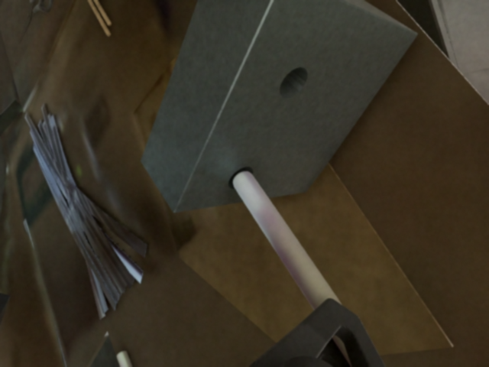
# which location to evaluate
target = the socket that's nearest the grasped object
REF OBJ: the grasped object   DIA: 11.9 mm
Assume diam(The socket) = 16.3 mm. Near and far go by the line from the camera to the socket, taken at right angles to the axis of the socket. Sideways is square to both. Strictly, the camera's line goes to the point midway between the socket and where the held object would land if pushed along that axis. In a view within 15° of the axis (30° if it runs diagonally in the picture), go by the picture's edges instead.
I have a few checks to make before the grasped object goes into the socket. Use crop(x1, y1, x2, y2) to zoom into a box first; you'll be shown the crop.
crop(200, 160, 300, 260)
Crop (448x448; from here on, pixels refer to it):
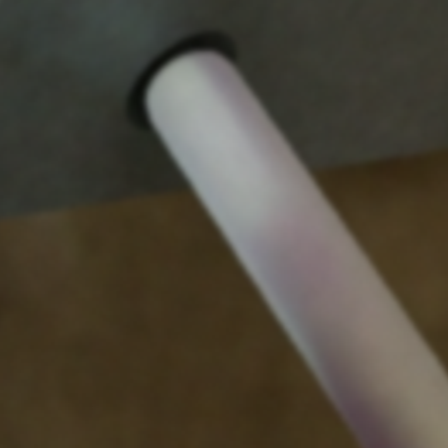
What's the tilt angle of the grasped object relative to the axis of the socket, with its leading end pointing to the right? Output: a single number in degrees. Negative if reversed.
4
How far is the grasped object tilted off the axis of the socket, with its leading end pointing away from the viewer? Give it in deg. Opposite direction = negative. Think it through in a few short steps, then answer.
Leading end at (184, 81)
30 mm back along its center line: (301, 255)
If it were straight, that would be at (328, 258)
The difference has a component of 15.7 px toward the viewer
At about 3.6 px/mm, that's 15.7 / 3.6 = 4.4 mm
Its tail end leans asin(4.4 / 30) = 8° that way, so its leading end points away from the viewer
Answer: 8
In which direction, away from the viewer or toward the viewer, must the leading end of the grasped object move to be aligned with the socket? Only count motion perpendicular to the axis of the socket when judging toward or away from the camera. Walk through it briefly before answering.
Leading end at (184, 81), socket at (182, 81)
Gap along the axis ≈ 1.4 mm
Pushed straight in, it lands at (178, 74)
Its miss has a component of 7.9 px toward the viewer
Scale that way ≈ 4.21 px/mm
Offset = 7.9 / 4.21 = 1.9 mm
Answer: Away
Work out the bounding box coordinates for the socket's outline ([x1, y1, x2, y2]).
[126, 30, 236, 130]
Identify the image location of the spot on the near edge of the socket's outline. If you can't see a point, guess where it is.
(159, 53)
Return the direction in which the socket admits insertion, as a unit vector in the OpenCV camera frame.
[-0.54, -0.67, 0.50]
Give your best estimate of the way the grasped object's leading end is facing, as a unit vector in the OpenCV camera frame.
[-0.44, -0.65, 0.62]
